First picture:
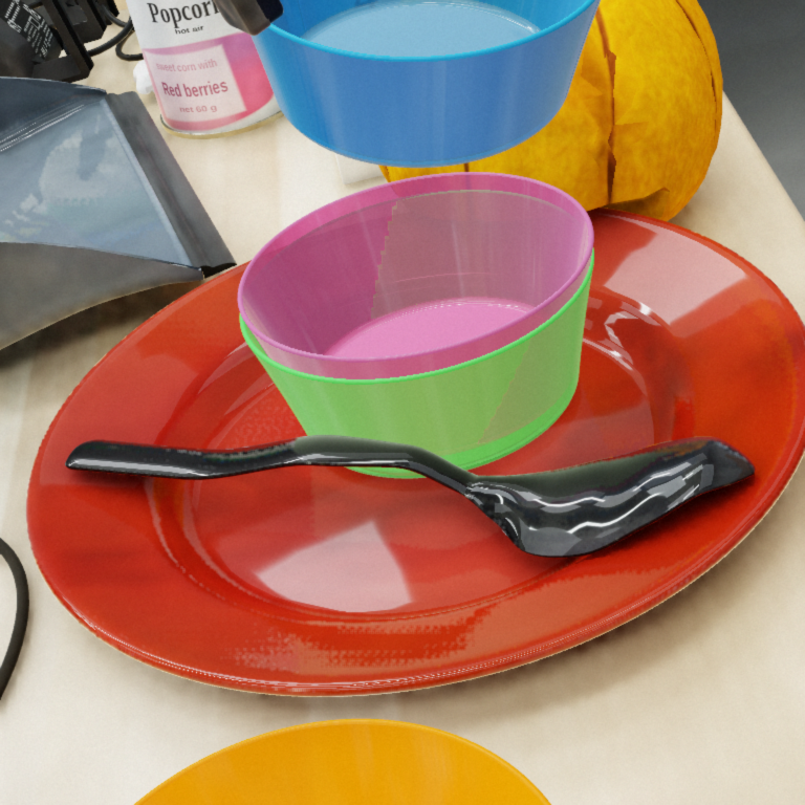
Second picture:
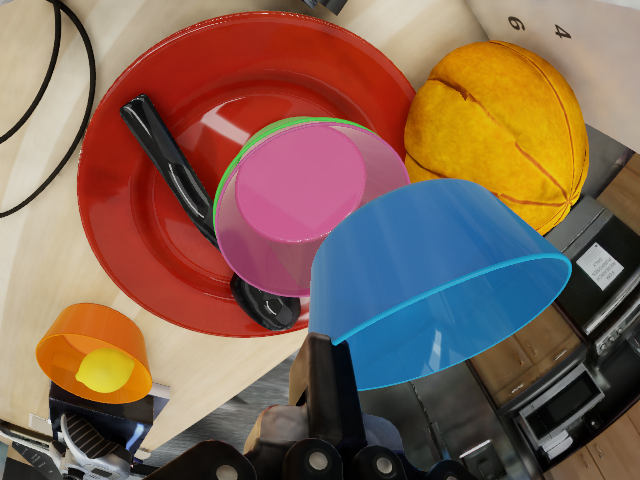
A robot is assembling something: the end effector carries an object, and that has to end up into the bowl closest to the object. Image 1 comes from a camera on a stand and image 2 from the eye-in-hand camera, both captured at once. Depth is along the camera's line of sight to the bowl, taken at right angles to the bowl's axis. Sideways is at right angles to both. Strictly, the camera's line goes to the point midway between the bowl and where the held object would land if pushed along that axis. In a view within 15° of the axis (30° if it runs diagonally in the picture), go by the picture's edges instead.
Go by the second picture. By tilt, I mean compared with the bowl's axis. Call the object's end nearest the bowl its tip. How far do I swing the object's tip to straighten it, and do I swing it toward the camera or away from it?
11°, away from the camera
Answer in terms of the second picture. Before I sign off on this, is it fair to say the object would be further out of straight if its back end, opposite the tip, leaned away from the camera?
Yes
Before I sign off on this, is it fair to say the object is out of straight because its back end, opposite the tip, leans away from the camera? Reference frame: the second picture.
Yes
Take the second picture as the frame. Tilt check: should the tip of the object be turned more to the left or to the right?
left
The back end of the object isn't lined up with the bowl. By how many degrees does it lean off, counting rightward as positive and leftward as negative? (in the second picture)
-9°
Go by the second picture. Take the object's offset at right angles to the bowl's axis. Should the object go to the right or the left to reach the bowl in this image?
The left
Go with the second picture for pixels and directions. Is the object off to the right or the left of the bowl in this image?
The right
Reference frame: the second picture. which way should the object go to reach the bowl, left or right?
left
